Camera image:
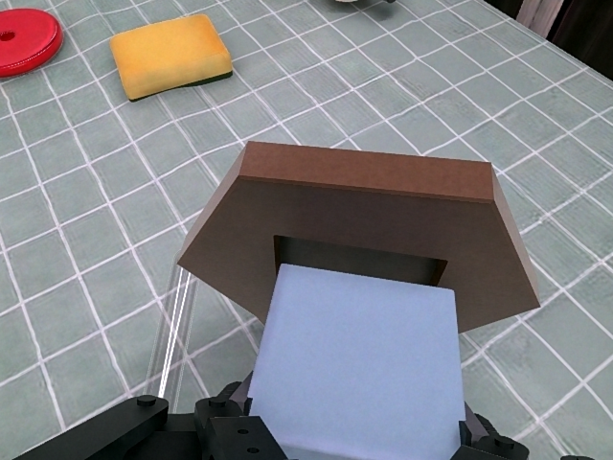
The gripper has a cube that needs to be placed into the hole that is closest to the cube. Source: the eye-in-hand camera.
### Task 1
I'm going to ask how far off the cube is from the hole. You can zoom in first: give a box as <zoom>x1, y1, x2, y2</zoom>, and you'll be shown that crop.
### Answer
<zoom>210, 80, 590, 460</zoom>
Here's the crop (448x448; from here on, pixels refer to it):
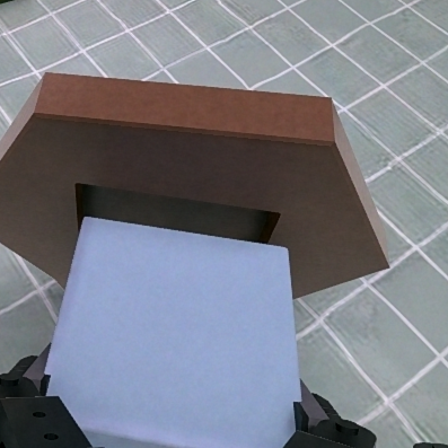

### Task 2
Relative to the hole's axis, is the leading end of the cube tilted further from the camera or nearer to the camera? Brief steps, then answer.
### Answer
If it were straight, the cube would be seen about 69° from end-on
It's seen about 55° from end-on
Its rear end leans 69 - 55 = 14° nearer to the camera, so its leading end points further from the camera
So: further

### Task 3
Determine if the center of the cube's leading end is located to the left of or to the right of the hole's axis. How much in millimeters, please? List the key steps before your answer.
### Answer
Leading end at (173, 289), hole at (166, 242)
Gap along the axis ≈ 16.7 mm
Pushed straight in, it lands at (177, 249)
Its miss has a component of 11.1 px to the right
Scale that way ≈ 2.62 px/mm
Offset = 11.1 / 2.62 = 4.2 mm
So: 4.2 mm right

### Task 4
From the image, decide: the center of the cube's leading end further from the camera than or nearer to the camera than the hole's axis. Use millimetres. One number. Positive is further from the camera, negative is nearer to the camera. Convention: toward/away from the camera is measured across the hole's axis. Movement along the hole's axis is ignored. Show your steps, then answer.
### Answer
Leading end at (173, 289), hole at (166, 242)
Gap along the axis ≈ 16.7 mm
Pushed straight in, it lands at (177, 249)
Its miss has a component of 5.1 px further from the camera
Scale that way ≈ 1.14 px/mm
Offset = 5.1 / 1.14 = 4.5 mm
So: 4.5

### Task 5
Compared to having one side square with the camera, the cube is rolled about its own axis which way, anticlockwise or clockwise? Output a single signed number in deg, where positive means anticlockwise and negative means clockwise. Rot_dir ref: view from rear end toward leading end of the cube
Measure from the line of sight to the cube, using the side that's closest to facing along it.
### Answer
0

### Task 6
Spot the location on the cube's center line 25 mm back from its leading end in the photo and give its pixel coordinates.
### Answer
(167, 351)

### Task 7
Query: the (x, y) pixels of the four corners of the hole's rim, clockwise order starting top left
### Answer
(64, 182), (285, 206), (245, 290), (81, 269)

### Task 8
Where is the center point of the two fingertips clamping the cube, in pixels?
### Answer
(167, 391)

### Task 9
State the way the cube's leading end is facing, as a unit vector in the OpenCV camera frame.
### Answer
[0.16, -0.68, 0.72]

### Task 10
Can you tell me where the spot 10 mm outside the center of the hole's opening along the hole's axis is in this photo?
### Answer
(164, 267)

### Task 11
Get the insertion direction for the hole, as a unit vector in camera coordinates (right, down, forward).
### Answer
[0.15, -0.83, 0.53]
